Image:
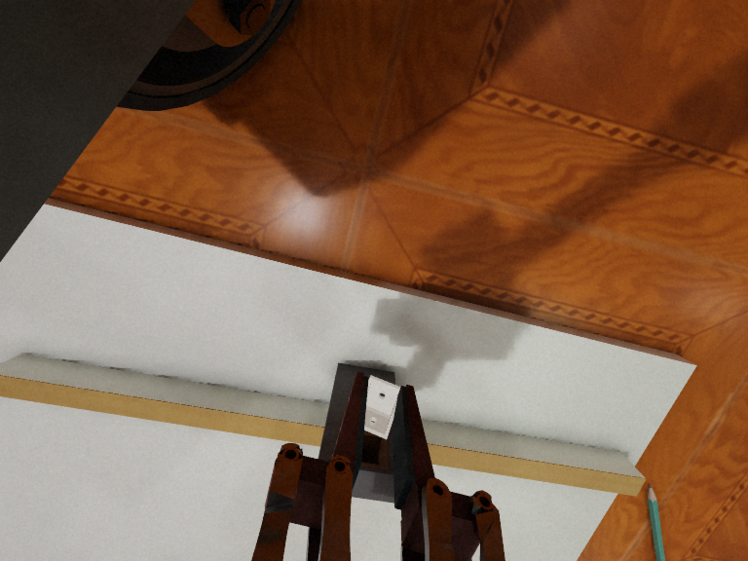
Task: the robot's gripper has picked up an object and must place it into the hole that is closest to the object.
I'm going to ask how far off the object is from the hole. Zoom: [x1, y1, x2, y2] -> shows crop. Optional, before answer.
[300, 360, 420, 480]
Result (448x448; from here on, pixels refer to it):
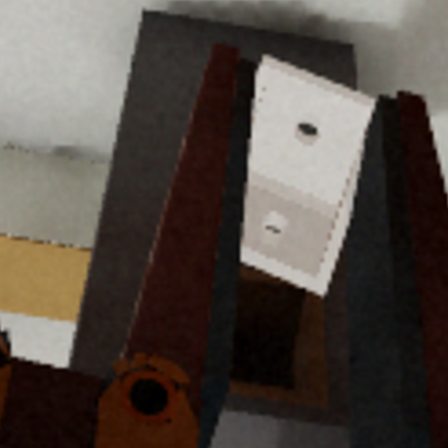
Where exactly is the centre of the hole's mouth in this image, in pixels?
[240, 326]
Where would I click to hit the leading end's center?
[274, 226]
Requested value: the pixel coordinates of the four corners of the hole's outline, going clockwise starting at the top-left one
[177, 267], [307, 288], [310, 392], [166, 370]
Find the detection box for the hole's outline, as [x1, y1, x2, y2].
[166, 267, 310, 392]
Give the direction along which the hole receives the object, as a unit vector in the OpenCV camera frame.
[-0.19, 0.94, 0.28]
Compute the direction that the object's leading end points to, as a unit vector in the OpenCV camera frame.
[-0.27, 0.92, 0.29]
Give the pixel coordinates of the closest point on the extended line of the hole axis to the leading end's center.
[264, 222]
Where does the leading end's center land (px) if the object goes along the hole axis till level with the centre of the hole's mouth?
[250, 331]
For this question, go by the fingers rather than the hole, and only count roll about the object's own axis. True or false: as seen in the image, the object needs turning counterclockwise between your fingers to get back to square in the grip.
True
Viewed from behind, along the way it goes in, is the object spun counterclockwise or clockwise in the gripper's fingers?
clockwise
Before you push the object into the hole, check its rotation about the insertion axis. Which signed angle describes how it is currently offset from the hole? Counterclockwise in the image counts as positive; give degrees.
-14°
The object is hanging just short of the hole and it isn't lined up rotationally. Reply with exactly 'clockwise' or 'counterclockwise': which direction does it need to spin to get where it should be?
counterclockwise
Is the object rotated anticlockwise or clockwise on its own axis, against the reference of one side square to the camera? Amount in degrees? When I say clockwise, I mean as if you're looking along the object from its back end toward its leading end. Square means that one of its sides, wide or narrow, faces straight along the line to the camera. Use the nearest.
1° clockwise
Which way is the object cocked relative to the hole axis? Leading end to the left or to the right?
Left
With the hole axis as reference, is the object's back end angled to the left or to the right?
Right
